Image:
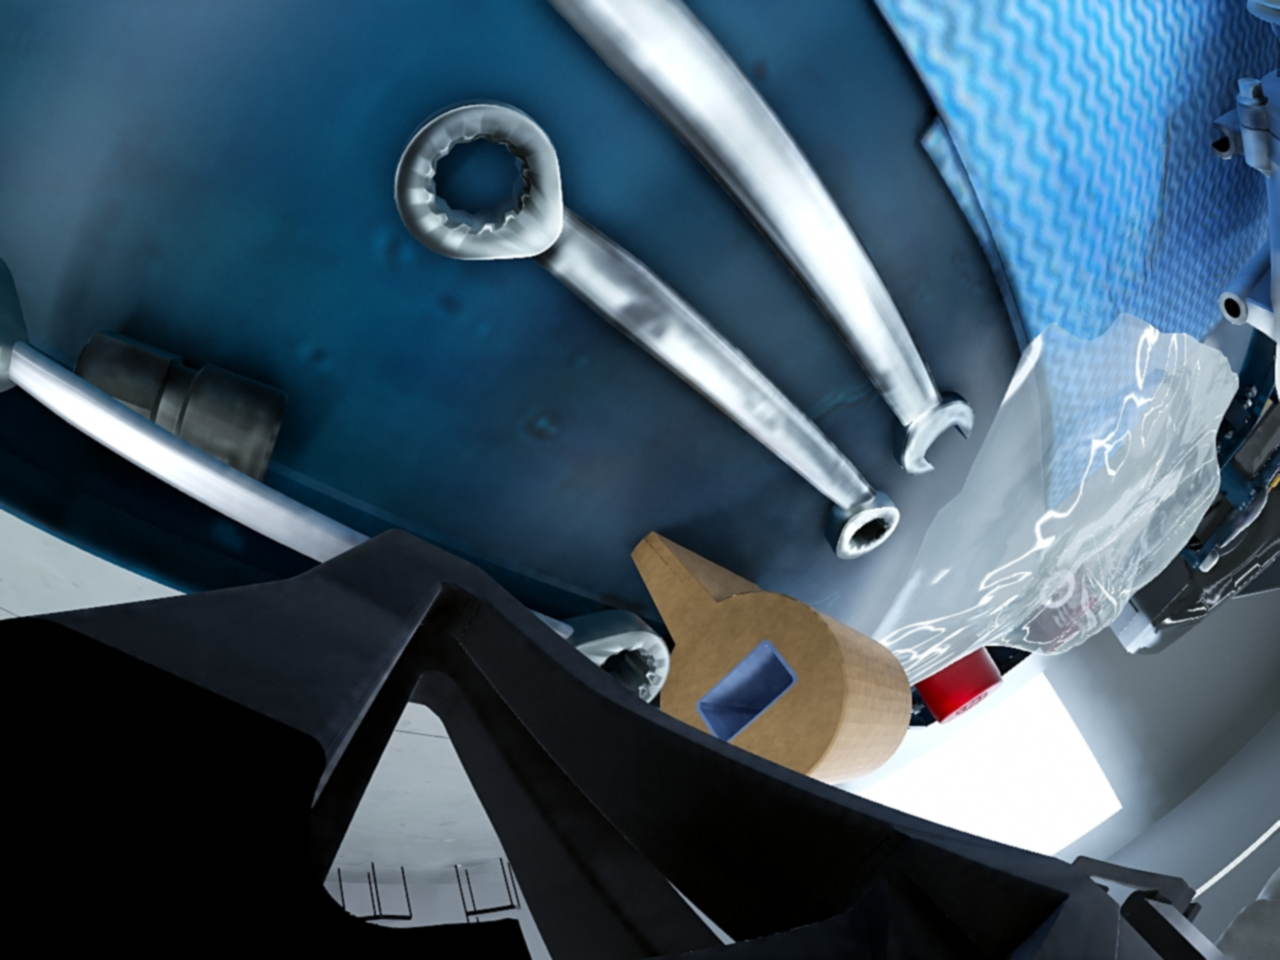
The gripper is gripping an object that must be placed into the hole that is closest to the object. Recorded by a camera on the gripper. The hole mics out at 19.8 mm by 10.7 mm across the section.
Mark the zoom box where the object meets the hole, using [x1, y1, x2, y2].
[550, 500, 850, 800]
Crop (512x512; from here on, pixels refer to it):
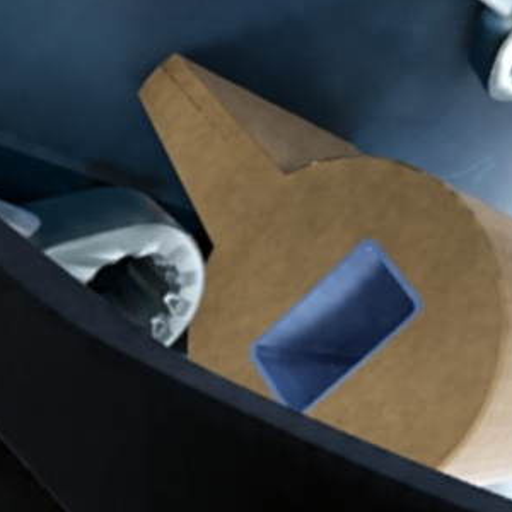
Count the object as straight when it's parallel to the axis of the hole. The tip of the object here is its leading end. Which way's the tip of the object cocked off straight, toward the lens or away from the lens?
Toward
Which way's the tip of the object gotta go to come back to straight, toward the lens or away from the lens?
Away
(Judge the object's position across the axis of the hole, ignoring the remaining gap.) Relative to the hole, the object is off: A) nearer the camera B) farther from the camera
B
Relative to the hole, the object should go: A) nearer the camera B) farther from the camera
A
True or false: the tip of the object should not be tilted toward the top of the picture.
False
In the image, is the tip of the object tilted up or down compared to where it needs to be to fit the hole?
down
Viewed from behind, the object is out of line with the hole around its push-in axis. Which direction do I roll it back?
Clockwise
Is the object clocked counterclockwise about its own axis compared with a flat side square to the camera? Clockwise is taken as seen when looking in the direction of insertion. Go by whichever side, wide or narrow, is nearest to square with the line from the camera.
No
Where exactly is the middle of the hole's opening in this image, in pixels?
(331, 330)
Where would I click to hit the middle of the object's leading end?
(172, 302)
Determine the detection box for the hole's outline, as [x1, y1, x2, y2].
[251, 241, 418, 417]
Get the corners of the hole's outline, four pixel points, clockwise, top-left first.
(251, 348), (366, 241), (418, 308), (295, 417)
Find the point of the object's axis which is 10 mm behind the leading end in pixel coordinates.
(96, 278)
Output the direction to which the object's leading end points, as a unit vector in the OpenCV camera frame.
[0.72, 0.44, 0.54]
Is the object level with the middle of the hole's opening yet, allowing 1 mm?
No
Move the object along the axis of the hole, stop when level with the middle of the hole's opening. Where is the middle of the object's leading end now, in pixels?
(298, 325)
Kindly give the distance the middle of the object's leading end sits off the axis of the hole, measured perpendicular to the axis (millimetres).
4.6
